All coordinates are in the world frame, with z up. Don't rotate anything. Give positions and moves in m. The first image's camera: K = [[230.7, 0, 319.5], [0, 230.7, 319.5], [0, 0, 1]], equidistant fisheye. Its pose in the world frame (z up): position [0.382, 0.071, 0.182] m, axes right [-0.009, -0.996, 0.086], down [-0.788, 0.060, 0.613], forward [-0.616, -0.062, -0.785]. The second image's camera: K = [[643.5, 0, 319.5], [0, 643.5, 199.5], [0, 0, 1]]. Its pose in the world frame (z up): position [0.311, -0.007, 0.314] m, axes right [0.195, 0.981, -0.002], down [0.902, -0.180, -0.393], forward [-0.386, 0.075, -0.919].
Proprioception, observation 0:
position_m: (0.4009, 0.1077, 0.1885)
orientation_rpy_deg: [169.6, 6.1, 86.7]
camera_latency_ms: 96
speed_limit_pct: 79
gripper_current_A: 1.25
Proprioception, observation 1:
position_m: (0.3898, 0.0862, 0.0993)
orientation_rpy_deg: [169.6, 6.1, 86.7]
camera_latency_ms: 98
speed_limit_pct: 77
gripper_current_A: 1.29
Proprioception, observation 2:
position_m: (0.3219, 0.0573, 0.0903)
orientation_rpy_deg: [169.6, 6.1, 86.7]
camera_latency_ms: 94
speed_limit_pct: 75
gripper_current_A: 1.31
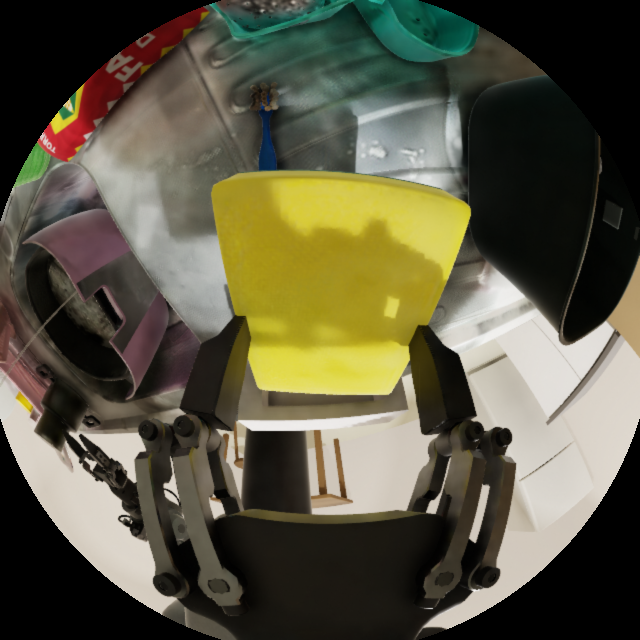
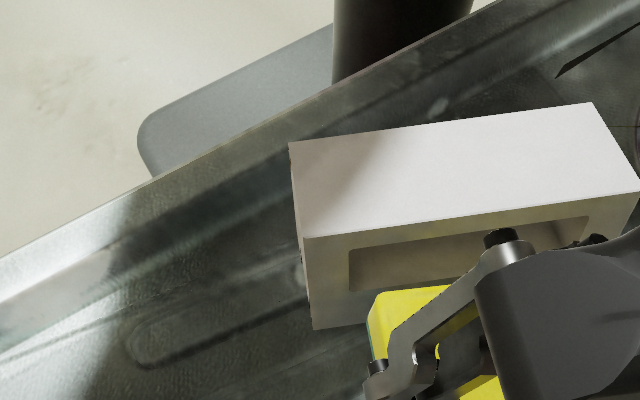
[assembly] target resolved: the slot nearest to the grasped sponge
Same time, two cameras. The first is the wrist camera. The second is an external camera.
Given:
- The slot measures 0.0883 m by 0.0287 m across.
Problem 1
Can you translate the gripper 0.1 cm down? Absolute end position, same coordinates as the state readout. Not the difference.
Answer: (0.3219, 0.0573, 0.0893)

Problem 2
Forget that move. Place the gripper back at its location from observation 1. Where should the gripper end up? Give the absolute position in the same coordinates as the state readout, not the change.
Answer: (0.3898, 0.0862, 0.0993)

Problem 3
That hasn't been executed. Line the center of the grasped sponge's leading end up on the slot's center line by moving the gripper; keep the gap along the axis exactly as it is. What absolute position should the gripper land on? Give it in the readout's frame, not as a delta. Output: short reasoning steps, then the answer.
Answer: Now at (0.3219, 0.0573, 0.0903)
Move by (0.0004, -0.0011, -0.0016)
x: 0.3219 + 0.0004 = 0.3223
y: 0.0573 - 0.0011 = 0.0562
z: 0.0903 - 0.0016 = 0.0887
Final answer: (0.3223, 0.0562, 0.0887)
